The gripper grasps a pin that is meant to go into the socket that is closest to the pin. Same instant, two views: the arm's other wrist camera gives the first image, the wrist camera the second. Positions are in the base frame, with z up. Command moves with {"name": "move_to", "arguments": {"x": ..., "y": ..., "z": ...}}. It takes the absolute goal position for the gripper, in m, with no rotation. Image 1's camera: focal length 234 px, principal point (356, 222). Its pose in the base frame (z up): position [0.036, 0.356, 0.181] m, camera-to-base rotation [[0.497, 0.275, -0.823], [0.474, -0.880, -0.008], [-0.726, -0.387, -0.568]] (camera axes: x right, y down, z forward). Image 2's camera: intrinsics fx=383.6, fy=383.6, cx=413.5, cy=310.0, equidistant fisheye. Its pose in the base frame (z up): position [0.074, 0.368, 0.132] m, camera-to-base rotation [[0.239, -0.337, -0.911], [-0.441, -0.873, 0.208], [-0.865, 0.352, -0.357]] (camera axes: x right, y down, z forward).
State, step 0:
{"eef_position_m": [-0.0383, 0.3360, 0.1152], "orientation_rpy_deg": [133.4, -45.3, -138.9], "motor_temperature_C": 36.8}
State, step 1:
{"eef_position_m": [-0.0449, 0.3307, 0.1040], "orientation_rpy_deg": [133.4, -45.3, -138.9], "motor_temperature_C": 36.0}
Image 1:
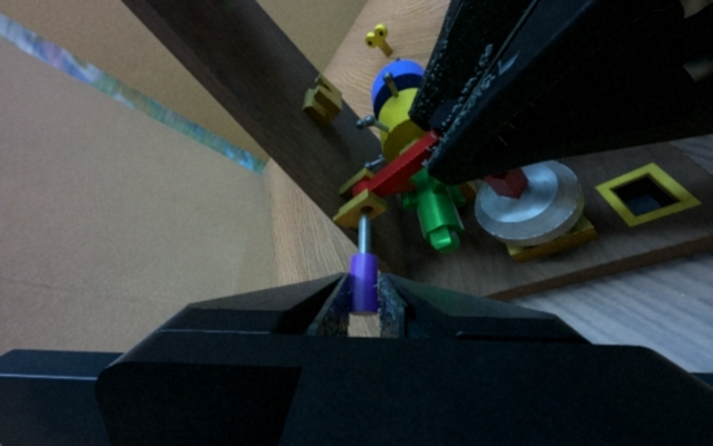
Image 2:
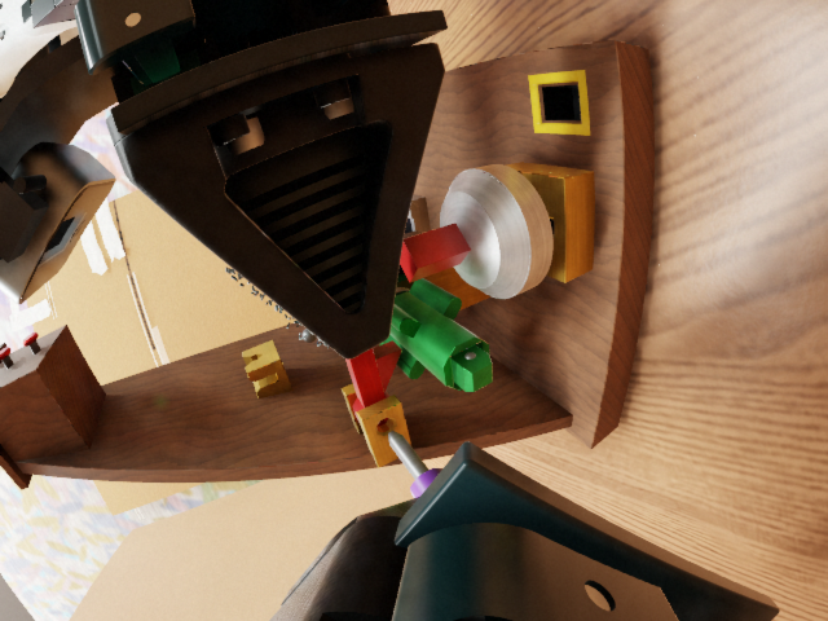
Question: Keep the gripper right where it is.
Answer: {"name": "move_to", "arguments": {"x": -0.0449, "y": 0.3307, "z": 0.1040}}
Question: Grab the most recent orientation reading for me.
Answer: [133.4, -45.3, -138.9]
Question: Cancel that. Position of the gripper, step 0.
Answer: [-0.0383, 0.3360, 0.1152]
